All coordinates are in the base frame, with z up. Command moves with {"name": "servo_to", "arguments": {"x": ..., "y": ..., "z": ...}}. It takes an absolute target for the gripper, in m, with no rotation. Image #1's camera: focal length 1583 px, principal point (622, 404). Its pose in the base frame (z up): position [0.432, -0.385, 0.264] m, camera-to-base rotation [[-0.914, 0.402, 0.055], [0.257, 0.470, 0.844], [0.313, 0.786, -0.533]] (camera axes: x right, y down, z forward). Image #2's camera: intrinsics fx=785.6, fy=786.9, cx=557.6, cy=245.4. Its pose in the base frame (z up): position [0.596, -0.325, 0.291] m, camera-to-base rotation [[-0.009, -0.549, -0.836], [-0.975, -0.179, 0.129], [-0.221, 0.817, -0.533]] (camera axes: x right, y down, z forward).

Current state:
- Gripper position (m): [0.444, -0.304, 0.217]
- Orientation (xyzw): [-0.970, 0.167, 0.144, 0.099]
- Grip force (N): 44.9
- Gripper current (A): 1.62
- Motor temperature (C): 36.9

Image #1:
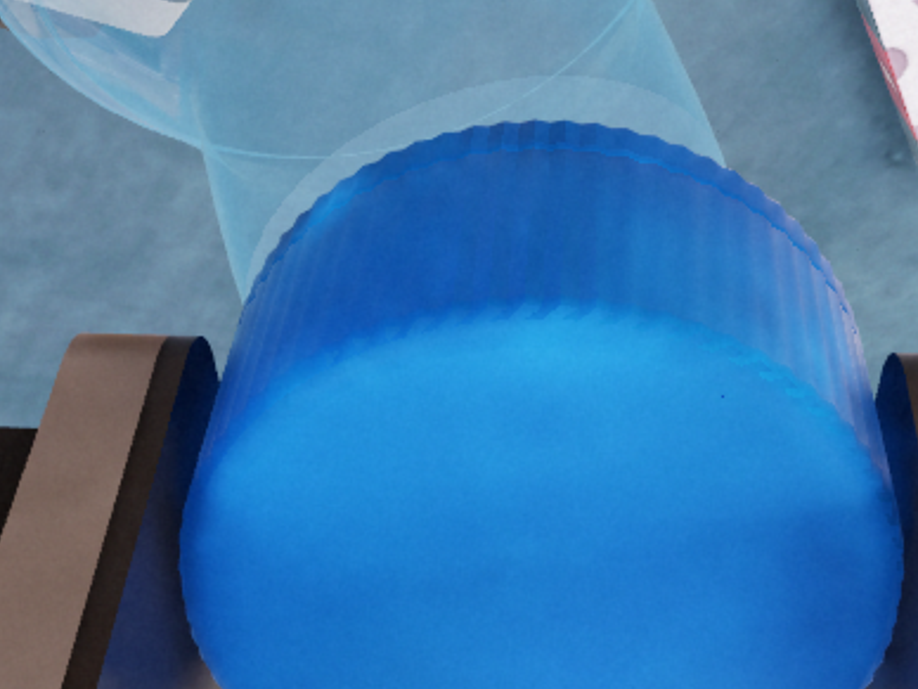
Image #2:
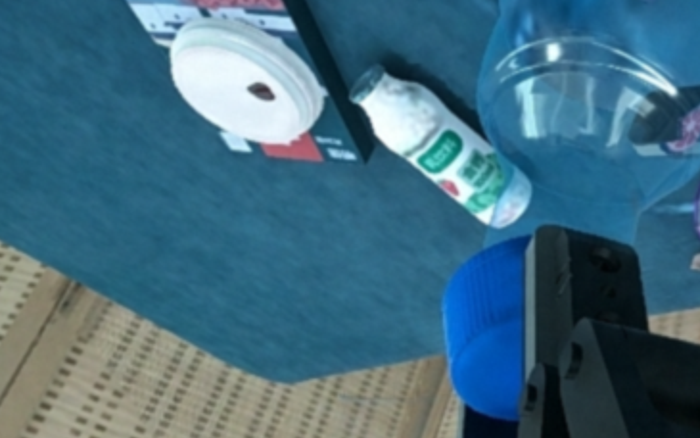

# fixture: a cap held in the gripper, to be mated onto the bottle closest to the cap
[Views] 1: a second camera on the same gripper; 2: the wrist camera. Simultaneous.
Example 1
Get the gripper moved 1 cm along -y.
{"name": "servo_to", "arguments": {"x": 0.444, "y": -0.314, "z": 0.217}}
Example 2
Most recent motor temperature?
36.9 C
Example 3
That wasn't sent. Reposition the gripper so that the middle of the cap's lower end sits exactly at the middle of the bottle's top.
{"name": "servo_to", "arguments": {"x": 0.444, "y": -0.306, "z": 0.207}}
